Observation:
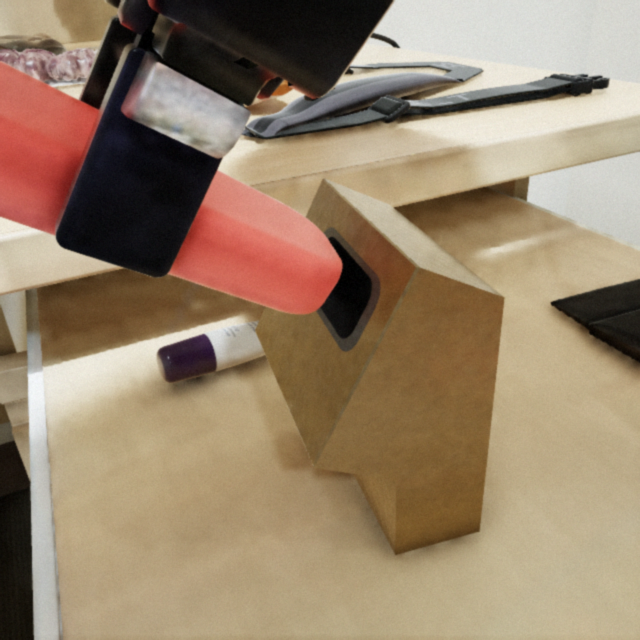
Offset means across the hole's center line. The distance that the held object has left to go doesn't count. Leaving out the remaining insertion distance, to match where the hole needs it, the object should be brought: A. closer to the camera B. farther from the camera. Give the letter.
B

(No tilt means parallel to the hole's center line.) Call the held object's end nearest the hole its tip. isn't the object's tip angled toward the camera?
no

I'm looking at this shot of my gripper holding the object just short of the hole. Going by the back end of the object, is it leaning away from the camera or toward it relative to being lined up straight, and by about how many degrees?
Toward the camera, 5°

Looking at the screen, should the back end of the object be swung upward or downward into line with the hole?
downward

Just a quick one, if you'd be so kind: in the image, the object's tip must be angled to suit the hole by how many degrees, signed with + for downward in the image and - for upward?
-4°

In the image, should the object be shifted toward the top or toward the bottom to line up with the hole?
Toward the bottom

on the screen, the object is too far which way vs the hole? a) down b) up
b

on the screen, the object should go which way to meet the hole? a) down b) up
a

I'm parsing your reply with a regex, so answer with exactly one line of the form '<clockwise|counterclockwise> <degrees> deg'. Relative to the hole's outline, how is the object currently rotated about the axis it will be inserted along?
clockwise 6 deg

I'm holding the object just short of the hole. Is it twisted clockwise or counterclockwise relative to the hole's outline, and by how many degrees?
Clockwise, 6 degrees.

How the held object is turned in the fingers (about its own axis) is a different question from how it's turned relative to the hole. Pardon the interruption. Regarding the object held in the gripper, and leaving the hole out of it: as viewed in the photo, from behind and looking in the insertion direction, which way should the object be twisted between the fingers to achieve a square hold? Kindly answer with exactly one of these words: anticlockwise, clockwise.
anticlockwise
